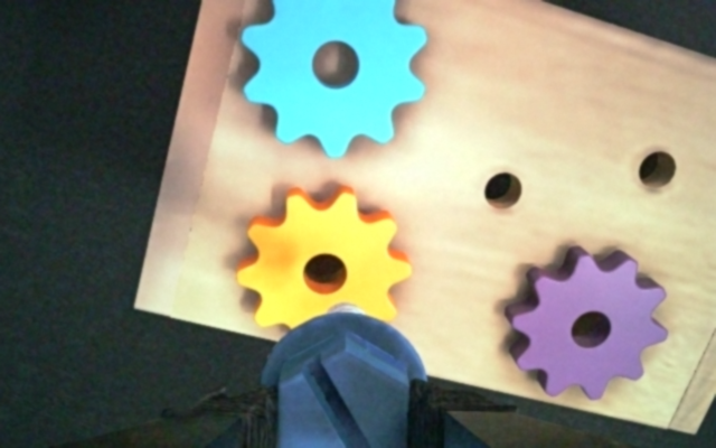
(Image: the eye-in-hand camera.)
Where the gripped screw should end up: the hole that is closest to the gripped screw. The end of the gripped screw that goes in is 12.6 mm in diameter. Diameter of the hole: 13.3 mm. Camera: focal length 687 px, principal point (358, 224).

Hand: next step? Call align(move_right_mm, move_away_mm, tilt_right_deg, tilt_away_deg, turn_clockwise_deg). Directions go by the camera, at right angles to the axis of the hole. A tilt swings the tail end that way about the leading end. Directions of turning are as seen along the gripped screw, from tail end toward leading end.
align(-3.4, -2.5, 3, 8, 0)
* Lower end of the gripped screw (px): (343, 321)
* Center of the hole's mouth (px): (325, 274)
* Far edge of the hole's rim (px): (327, 294)
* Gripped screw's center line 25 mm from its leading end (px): (342, 355)
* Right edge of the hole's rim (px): (346, 271)
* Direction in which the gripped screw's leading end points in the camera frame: [-0.01, -0.17, 0.99]
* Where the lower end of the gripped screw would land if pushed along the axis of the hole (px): (337, 280)
